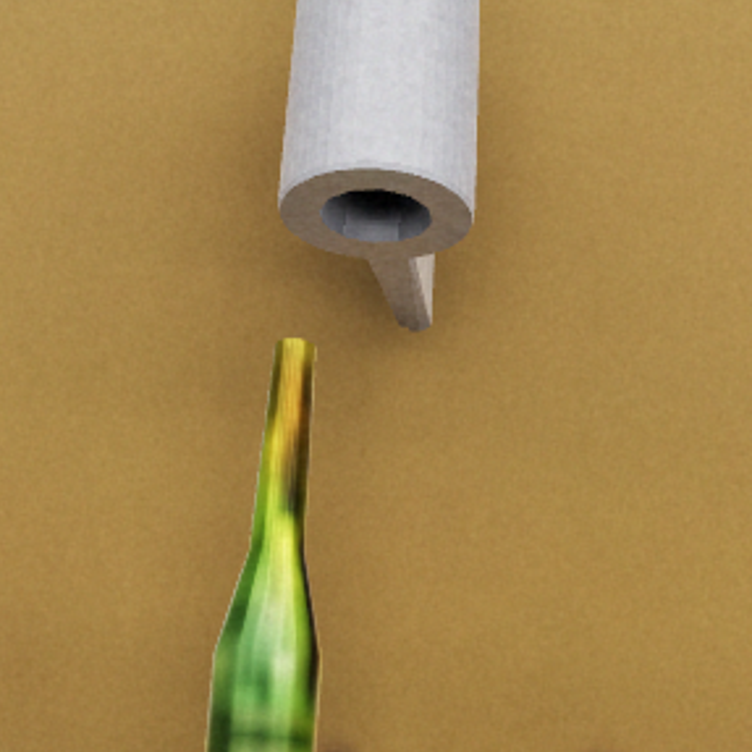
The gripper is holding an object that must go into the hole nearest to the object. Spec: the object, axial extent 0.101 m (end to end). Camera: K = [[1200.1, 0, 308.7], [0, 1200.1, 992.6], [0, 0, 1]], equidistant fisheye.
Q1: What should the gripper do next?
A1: Shift the object 6 mm right. Then slide it straight in.
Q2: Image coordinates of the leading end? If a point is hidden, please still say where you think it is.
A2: x=295, y=346
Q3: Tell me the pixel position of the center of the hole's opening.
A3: x=375, y=216
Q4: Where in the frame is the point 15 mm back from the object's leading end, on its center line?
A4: x=279, y=526
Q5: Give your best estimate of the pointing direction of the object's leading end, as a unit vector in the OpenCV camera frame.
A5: [0.08, -0.99, -0.11]
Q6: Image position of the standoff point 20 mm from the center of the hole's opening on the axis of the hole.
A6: x=361, y=437
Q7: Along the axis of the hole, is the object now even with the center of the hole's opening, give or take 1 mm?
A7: No
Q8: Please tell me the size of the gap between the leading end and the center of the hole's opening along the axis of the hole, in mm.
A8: 13 mm
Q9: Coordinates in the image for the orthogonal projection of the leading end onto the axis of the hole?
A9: x=367, y=354
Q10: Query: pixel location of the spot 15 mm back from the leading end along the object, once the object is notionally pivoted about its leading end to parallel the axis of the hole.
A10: x=281, y=527
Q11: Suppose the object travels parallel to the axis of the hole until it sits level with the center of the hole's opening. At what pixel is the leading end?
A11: x=306, y=208
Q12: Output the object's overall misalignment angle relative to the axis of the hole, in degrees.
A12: 1°
